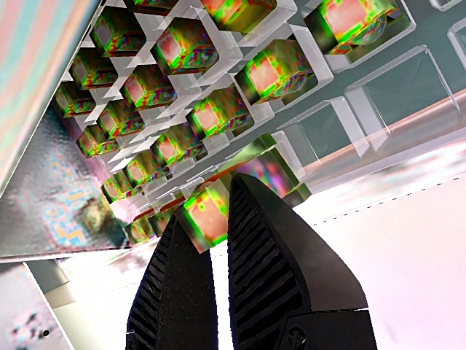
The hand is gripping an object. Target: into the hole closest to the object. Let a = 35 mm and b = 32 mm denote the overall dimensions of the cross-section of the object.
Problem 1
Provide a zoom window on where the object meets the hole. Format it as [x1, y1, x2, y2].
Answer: [180, 20, 400, 240]
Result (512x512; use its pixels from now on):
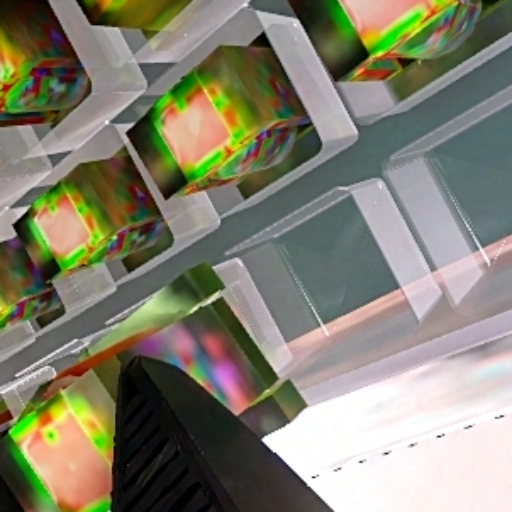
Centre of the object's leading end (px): [212, 362]
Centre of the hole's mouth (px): [312, 292]
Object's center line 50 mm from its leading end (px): [74, 458]
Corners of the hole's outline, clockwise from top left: [214, 258], [344, 181], [424, 332], [283, 389]
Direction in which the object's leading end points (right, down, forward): [0.55, -0.31, 0.77]
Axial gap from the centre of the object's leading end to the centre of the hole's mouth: 40.5 mm
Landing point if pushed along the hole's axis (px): [284, 313]
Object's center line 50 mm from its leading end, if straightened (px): [71, 458]
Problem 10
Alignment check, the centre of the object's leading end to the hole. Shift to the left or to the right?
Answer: Right
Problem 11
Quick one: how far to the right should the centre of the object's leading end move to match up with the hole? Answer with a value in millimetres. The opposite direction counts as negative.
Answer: 6.7
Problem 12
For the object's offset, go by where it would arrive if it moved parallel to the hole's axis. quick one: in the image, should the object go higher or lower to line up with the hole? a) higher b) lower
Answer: a
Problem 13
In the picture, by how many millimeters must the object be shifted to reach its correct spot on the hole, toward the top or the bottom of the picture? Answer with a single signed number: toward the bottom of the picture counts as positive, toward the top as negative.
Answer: -6.8 mm
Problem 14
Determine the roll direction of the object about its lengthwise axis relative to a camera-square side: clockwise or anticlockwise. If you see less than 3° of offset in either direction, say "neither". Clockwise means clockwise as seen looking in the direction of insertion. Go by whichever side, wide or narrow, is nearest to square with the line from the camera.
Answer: neither
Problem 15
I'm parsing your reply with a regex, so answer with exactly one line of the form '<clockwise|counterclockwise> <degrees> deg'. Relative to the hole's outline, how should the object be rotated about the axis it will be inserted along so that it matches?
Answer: clockwise 7.5 deg
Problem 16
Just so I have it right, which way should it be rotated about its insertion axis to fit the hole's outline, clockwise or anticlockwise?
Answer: Clockwise
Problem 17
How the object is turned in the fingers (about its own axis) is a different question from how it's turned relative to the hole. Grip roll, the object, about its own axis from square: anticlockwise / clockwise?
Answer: Anticlockwise
